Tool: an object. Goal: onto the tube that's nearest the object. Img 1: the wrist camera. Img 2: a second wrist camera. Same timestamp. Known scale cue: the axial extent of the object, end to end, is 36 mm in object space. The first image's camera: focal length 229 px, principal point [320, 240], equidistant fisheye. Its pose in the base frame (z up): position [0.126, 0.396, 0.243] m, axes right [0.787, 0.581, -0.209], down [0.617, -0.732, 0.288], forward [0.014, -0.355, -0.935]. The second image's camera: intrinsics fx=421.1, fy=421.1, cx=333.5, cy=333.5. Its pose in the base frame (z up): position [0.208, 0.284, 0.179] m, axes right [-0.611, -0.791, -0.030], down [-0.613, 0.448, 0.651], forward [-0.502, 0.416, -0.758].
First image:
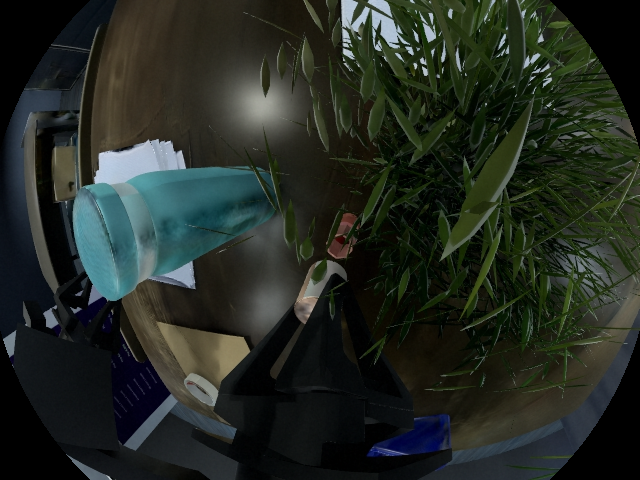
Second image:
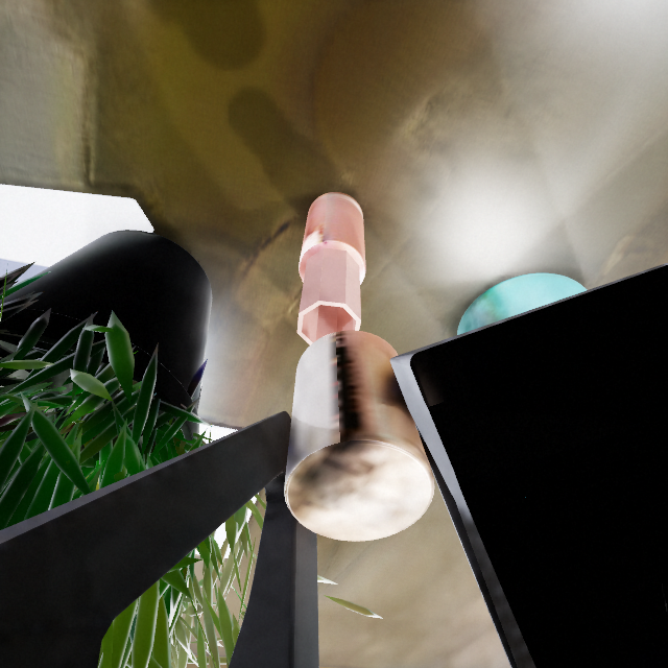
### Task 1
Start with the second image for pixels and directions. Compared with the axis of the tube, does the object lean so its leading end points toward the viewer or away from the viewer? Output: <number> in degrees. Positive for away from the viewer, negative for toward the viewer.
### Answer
11
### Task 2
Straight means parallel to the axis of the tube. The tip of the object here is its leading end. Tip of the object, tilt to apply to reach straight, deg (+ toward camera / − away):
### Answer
11°
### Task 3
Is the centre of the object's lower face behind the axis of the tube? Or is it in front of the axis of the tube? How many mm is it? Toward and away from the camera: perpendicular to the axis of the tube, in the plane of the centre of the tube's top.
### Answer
10 mm in front
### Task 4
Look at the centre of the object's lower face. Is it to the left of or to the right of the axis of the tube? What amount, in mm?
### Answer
6 mm right
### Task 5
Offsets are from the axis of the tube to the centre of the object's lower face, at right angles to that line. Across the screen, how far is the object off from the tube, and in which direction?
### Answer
6 mm to the right
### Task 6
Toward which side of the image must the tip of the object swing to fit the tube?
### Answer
Right
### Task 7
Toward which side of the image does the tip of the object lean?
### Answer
Left
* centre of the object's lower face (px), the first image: [327, 275]
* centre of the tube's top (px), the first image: [339, 246]
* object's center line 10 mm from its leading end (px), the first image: [325, 285]
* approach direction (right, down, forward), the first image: [0.21, -0.29, 0.93]
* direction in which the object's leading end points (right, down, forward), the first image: [0.20, -0.47, 0.86]
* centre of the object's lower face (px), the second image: [349, 375]
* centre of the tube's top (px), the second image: [328, 327]
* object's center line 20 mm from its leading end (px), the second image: [354, 432]
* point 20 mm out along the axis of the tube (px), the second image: [325, 372]
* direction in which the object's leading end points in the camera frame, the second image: [-0.02, -0.50, 0.87]
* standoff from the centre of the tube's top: 30 mm
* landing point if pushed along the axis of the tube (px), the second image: [349, 302]
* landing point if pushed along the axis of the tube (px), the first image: [334, 259]
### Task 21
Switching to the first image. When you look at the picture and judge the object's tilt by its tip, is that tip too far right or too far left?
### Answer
The tip is too far left.
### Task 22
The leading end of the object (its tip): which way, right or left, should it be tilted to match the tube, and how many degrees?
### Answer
Right, 4°
